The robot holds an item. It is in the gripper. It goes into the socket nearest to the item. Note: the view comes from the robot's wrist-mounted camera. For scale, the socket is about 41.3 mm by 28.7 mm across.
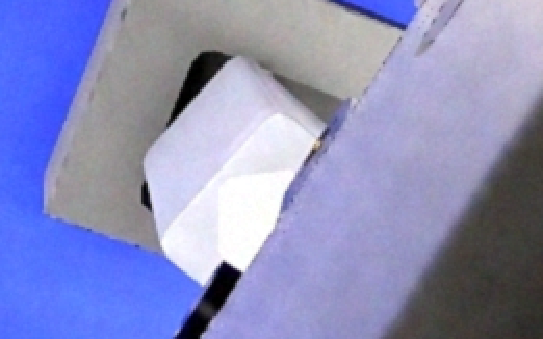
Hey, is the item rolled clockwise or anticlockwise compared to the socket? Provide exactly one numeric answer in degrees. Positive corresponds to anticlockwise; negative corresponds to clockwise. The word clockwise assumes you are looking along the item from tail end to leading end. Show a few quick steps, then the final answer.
Across its leading end, its midline runs from (221, 233) to (323, 121)
Matched to the socket, that would run from (243, 246) to (301, 108)
So it's rolled about 20° clockwise
Answer: -20

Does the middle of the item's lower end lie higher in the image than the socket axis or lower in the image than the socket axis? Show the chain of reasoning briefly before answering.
Leading end at (272, 177), socket at (282, 168)
Gap along the axis ≈ 1.9 mm
Pushed straight in, it lands at (270, 175)
Its miss has a component of 6.1 px toward the bottom of the picture
Scale that way ≈ 5.88 px/mm
Offset = 6.1 / 5.88 = 1.0 mm
Answer: Lower

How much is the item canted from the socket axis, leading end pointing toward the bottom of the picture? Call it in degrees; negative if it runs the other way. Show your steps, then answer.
Leading end at (272, 177)
10 mm back along its center line: (281, 195)
If it were straight, that would be at (282, 193)
The difference has a component of 1.2 px toward the bottom of the picture
At about 6.18 px/mm, that's 1.2 / 6.18 = 0.2 mm
Its tail end leans asin(0.2 / 10) = 1° that way, so its leading end points toward the top of the picture
Answer: -1
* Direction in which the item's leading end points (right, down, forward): [-0.15, -0.20, 0.97]
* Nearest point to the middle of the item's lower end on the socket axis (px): (284, 171)
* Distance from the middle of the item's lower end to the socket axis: 2.3 mm
